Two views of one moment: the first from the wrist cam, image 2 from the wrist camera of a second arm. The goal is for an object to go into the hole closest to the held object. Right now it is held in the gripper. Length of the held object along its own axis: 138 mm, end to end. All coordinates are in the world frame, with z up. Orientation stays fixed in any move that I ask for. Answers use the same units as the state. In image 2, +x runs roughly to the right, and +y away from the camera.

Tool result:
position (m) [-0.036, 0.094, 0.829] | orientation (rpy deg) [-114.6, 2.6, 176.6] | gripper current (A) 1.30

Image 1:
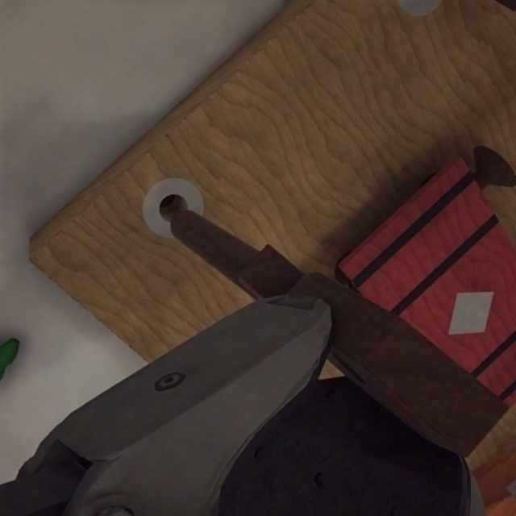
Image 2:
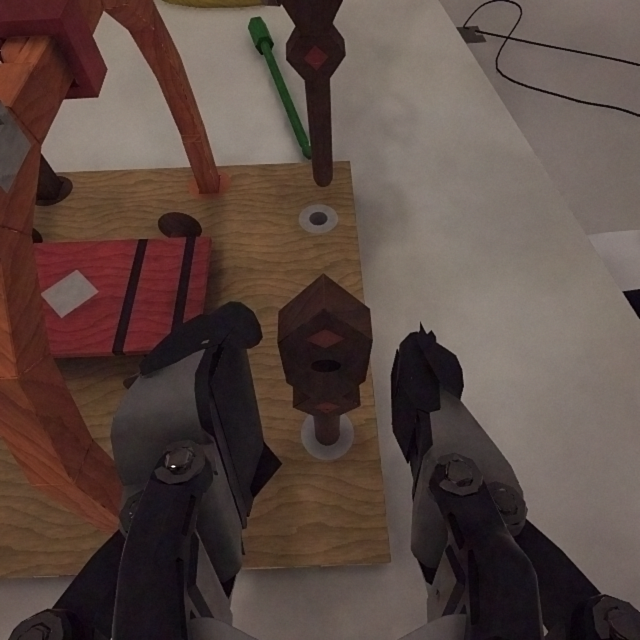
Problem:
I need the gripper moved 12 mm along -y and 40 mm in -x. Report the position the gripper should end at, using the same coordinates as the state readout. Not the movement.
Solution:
[-0.076, 0.082, 0.829]
